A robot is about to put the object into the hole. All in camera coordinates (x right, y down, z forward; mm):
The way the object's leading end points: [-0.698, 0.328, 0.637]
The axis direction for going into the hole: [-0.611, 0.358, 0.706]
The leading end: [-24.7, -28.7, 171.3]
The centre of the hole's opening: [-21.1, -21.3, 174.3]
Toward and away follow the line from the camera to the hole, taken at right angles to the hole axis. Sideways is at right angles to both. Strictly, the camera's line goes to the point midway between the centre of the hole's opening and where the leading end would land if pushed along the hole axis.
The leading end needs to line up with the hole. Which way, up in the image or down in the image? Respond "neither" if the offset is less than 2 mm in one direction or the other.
down

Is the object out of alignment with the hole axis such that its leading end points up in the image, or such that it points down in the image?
up

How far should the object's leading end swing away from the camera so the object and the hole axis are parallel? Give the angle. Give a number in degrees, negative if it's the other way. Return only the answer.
4.0
